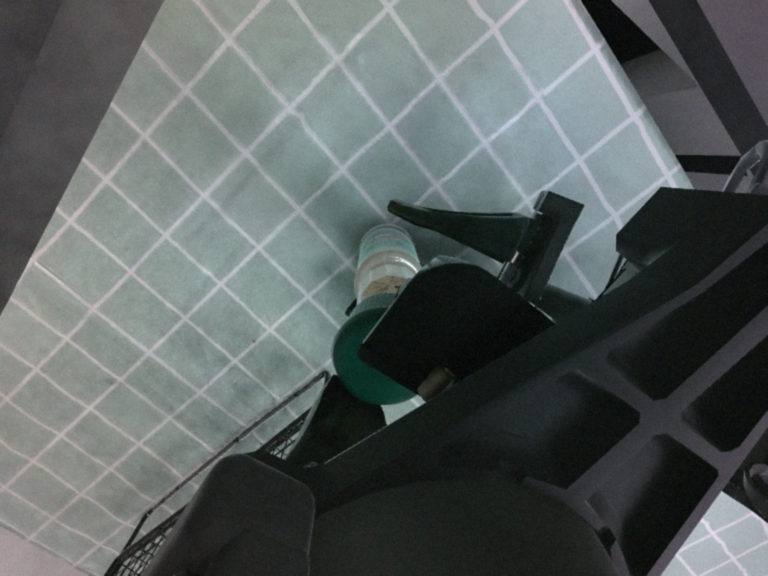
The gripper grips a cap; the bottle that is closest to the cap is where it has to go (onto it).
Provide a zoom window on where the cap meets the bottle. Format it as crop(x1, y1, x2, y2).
crop(290, 220, 460, 390)
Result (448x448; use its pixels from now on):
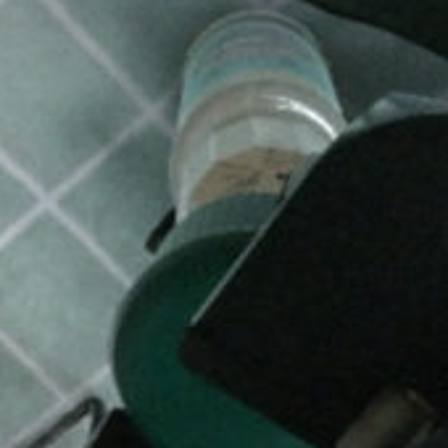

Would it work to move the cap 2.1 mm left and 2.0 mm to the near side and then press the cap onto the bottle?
Not yet. That move goes the wrong way. Tilt the cap's tail end 4° right, pivoting on its leading end. Shift the cap 2.1 mm right and 2.0 mm to the near side. Then slide it straight on.

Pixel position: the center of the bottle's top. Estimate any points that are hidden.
(267, 227)

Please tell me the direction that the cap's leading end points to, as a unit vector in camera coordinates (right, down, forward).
[0.05, -0.31, 0.95]

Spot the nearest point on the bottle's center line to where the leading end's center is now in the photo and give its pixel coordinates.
(272, 282)
